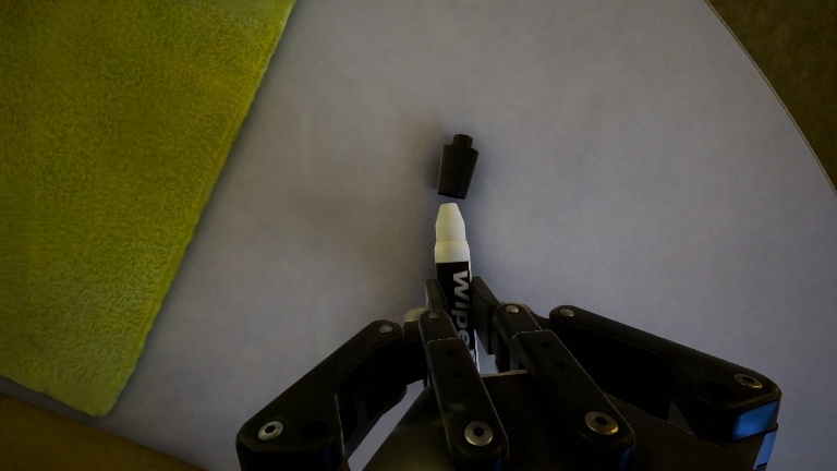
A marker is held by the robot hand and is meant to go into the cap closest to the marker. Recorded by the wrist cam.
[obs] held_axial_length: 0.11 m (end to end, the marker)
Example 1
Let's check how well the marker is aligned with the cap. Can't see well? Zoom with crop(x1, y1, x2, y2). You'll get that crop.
crop(340, 140, 500, 300)
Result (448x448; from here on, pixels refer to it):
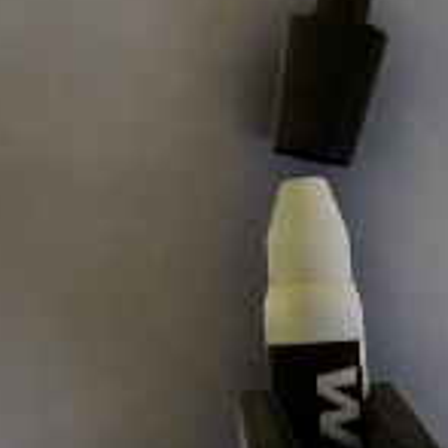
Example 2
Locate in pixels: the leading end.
(303, 181)
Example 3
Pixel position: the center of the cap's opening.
(312, 155)
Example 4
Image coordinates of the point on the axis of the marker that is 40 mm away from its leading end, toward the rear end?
(318, 407)
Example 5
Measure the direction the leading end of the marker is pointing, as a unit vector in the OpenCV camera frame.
[-0.06, -1.00, 0.07]
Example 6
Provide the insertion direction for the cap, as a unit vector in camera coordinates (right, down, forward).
[0.20, -0.98, -0.02]
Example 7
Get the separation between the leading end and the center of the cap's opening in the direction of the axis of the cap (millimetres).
5 mm
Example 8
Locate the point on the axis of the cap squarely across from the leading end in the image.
(306, 184)
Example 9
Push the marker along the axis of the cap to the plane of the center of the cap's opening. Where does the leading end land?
(309, 152)
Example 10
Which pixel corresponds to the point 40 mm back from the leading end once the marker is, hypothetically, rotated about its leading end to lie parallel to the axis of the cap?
(258, 400)
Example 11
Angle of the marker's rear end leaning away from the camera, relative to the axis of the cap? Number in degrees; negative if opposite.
-4
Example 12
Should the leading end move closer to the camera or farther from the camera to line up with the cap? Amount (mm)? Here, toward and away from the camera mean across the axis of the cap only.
Can't tell exactly from this view: probably between 9 mm closer and 10 mm farther. A closer look or another angle would help.
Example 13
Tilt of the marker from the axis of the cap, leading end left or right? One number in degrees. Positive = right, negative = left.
-15
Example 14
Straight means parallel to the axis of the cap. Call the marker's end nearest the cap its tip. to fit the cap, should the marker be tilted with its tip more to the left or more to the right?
right
